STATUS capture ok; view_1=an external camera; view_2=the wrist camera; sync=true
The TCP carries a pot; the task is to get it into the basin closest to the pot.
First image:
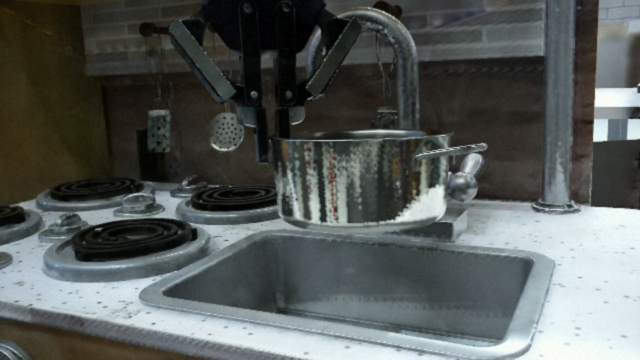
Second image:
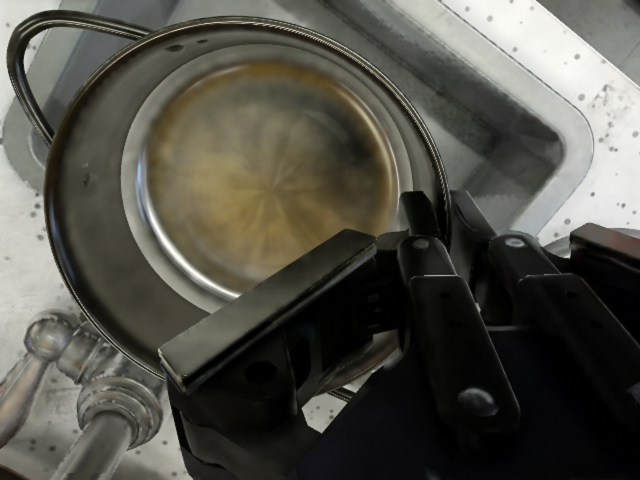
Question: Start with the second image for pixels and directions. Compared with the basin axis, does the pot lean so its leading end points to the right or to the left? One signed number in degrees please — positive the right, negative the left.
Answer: 1.4

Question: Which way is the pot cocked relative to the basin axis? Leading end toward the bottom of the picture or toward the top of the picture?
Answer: Up

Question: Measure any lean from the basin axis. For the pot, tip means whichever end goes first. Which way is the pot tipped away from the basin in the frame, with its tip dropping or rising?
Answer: rising

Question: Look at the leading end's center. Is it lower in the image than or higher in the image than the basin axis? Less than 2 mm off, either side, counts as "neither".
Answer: Lower

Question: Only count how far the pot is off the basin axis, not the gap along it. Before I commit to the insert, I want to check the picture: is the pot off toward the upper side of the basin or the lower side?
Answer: It's off toward the lower side in the picture.
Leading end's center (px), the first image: [361, 220]
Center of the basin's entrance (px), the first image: [354, 275]
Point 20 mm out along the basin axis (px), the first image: [353, 247]
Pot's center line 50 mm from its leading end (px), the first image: [360, 150]
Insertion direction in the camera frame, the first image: [0.04, 0.98, 0.19]
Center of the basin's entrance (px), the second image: [296, 149]
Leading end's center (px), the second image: [270, 189]
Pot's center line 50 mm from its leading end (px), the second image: [251, 225]
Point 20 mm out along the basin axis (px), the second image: [294, 154]
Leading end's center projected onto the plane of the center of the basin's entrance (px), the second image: [278, 176]
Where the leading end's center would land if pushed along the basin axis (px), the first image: [363, 268]
